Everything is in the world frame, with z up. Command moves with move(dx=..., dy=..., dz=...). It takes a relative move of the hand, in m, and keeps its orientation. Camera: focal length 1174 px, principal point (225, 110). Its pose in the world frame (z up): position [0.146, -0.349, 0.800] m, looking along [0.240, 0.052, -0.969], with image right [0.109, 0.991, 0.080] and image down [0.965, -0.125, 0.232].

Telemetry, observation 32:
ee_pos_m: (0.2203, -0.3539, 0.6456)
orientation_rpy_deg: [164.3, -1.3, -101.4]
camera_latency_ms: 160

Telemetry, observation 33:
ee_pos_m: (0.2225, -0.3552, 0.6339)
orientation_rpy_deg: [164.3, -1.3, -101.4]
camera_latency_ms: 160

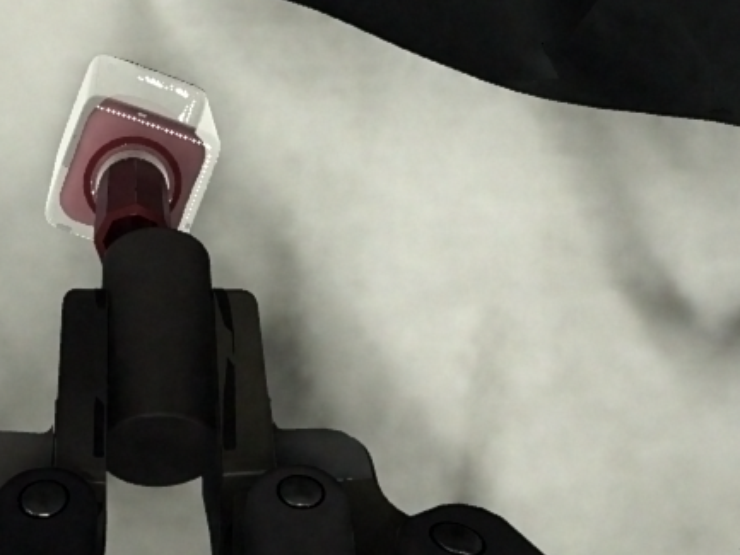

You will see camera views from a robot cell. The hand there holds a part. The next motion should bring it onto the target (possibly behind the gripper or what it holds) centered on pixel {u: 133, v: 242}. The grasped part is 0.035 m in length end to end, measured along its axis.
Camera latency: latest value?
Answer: 160 ms
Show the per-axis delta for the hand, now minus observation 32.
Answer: (0.0022, -0.0013, -0.0117)
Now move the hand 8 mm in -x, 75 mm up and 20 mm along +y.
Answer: move(dx=-0.0080, dy=0.0200, dz=0.0750)
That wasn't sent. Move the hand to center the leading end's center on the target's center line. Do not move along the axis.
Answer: move(dx=-0.0024, dy=-0.0033, dz=0.0000)
